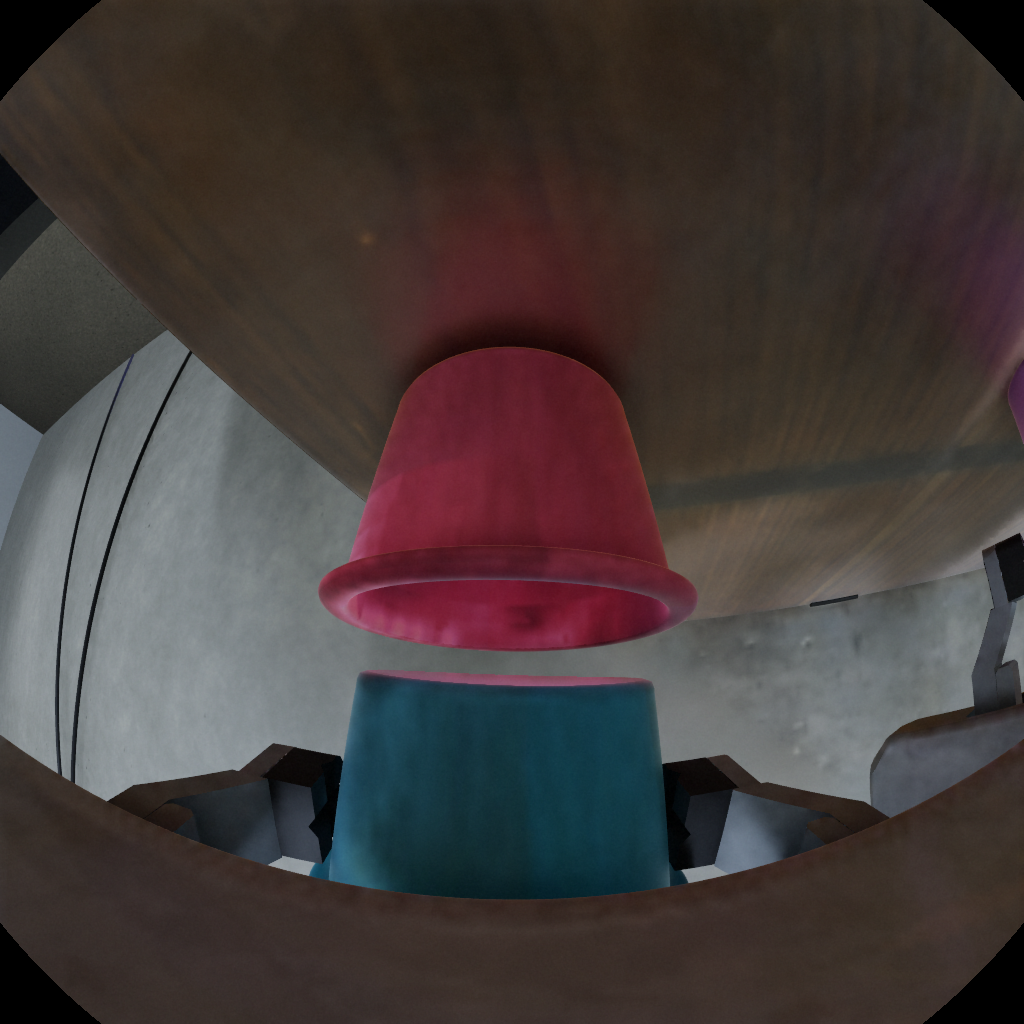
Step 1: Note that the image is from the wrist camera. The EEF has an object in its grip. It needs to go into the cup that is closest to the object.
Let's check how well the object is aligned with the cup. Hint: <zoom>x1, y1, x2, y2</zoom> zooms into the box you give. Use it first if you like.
<zoom>230, 420, 780, 970</zoom>
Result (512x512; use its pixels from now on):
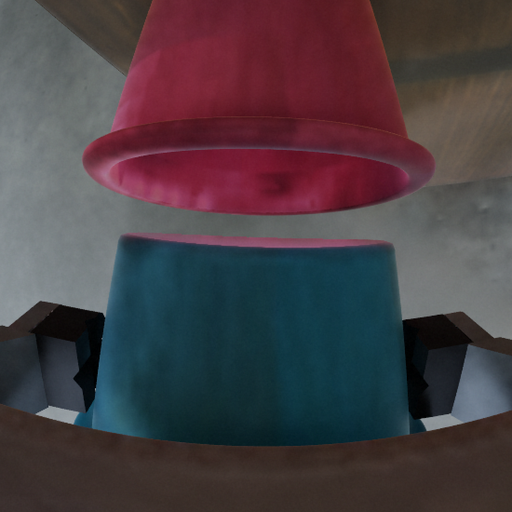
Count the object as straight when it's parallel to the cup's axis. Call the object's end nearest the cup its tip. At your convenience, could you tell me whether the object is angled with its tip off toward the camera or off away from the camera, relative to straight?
Toward
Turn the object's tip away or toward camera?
away
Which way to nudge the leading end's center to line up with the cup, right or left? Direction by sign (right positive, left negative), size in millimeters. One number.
0.1
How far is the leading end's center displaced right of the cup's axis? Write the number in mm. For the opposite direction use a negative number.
-0.1
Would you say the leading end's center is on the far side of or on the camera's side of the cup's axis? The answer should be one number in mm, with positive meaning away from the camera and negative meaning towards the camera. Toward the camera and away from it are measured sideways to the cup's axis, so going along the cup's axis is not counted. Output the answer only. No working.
4.7
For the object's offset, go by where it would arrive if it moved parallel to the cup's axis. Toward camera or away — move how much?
4.7 mm toward the camera.
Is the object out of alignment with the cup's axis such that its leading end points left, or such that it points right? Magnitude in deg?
1 degree right
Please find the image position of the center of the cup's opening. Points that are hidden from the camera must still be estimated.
[258, 192]
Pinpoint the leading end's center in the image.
[256, 240]
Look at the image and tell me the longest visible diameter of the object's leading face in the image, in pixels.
275
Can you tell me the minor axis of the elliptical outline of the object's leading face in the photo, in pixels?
14
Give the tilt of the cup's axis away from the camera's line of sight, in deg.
79
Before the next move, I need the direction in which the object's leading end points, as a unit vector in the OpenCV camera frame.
[0.03, -0.94, 0.33]
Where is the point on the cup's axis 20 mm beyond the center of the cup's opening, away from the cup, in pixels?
[256, 291]
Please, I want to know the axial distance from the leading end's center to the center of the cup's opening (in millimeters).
9.4
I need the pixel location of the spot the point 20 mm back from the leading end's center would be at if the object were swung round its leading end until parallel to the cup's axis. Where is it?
[255, 334]
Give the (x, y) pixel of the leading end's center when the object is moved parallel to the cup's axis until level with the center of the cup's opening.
[257, 197]
